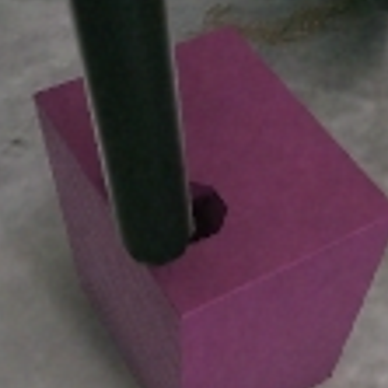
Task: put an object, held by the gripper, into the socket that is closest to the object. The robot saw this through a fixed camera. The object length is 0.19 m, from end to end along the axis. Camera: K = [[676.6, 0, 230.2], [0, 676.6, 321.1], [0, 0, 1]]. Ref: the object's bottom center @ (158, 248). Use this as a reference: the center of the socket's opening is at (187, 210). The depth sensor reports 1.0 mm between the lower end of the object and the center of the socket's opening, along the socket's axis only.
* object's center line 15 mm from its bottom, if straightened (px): (153, 155)
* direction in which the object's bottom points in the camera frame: [0.05, 0.68, 0.73]
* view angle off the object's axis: 50 deg

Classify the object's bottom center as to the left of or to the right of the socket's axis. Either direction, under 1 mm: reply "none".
left

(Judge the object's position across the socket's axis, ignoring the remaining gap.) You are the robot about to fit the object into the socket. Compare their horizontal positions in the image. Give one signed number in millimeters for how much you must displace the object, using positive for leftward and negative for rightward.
-4 mm

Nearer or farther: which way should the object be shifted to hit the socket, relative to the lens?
Farther

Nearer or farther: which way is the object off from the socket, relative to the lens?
Nearer

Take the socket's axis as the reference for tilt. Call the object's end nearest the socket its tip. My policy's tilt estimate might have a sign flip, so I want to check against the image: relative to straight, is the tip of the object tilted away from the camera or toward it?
The tip is tilted toward the camera.

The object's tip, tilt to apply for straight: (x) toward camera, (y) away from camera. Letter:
y
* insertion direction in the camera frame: [-0.06, 0.50, 0.86]
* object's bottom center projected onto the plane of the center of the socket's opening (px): (158, 253)
